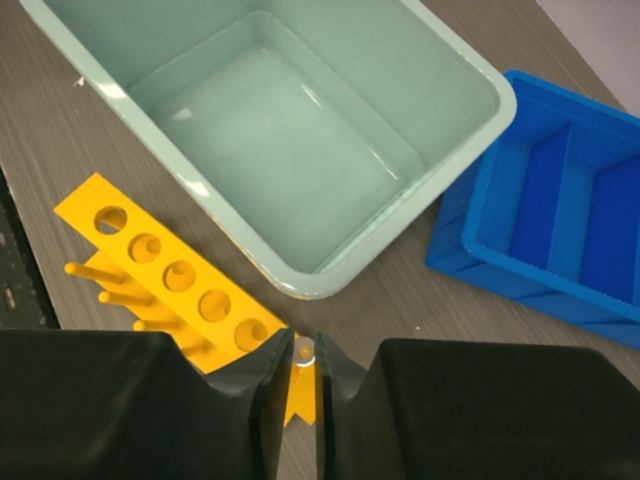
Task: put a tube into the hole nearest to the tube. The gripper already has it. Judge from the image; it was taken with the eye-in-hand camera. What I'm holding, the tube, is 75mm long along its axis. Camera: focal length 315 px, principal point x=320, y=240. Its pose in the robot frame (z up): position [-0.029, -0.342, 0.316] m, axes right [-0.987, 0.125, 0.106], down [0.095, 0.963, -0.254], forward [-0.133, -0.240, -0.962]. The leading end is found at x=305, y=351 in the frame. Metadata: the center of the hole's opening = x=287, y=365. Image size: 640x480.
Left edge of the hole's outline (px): x=271, y=365
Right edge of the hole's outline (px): x=304, y=365
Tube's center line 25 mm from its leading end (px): x=304, y=351
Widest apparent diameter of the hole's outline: 35 px
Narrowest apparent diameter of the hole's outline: 33 px
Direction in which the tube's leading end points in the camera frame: [-0.03, 0.34, 0.94]
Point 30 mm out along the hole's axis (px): x=288, y=372

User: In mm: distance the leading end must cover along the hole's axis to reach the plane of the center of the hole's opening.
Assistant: Unclear when looking along the axis: probably 0 to 23 mm. A side view would help.
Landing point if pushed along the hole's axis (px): x=304, y=350
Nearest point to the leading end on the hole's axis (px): x=288, y=367

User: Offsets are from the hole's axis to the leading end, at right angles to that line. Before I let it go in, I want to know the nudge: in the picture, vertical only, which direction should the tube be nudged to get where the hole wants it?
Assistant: Down

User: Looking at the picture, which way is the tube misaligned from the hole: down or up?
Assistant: Up

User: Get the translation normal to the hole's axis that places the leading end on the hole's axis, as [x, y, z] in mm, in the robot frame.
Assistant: [12.1, 7.8, 0.0]

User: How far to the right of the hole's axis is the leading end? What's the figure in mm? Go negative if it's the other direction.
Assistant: 11.0

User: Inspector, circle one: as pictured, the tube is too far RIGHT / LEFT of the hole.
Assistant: Right

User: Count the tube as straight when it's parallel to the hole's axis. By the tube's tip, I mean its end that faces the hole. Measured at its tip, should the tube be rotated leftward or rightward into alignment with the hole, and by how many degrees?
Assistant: Leftward, 4°

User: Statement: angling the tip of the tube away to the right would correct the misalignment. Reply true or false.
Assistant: false

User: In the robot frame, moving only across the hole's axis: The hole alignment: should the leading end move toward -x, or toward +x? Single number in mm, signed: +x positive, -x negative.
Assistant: 12.1

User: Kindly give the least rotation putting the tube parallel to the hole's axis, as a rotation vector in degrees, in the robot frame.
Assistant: [-5, -4, 0]

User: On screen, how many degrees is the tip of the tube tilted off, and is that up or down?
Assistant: 5°, down

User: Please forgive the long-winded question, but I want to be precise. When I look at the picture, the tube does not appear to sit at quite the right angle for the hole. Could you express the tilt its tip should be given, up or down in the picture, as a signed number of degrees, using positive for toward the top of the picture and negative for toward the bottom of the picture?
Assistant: +5°

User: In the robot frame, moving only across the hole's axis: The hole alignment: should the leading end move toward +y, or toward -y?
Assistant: +y
